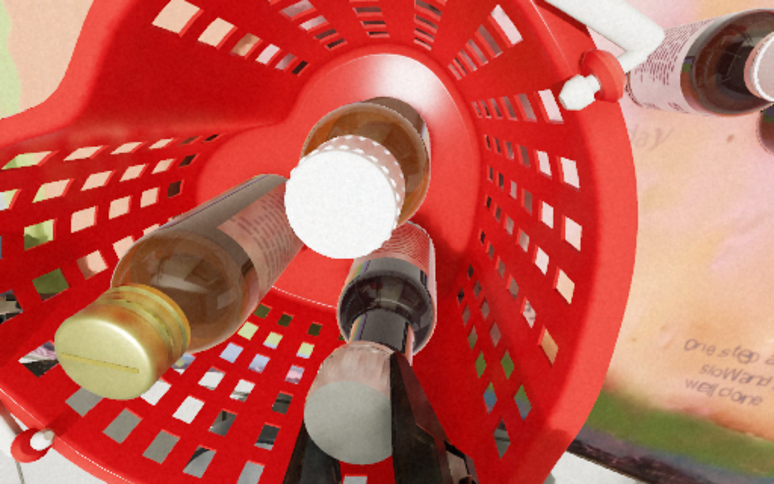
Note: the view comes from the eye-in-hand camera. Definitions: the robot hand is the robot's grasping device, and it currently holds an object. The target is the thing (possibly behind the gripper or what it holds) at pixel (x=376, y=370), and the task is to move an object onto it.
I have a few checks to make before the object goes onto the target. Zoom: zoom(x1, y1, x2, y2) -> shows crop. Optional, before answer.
zoom(270, 290, 430, 450)
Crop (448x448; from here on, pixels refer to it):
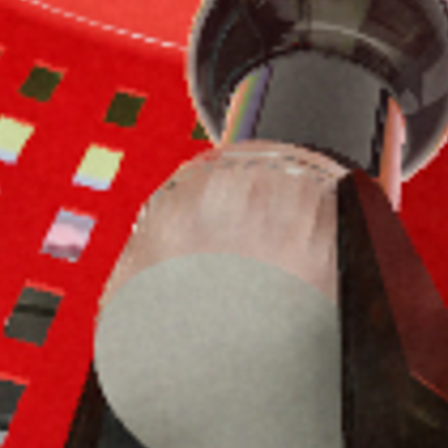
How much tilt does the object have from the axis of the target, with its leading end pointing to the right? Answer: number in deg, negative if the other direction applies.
4
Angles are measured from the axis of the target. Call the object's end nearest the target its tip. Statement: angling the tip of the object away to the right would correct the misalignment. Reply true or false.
false
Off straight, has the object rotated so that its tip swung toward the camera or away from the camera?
Away from the camera
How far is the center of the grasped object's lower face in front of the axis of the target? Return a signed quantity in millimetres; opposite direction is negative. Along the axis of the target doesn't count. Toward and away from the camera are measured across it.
-2.6
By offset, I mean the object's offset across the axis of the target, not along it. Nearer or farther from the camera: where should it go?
nearer
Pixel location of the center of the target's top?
(298, 223)
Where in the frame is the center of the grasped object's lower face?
(272, 250)
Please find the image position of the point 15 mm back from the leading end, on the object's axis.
(244, 335)
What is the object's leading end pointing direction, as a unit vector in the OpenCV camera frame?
[0.16, -0.30, 0.94]
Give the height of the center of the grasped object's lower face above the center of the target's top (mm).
2.6
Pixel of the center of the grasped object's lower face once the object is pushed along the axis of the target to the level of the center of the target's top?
(275, 235)
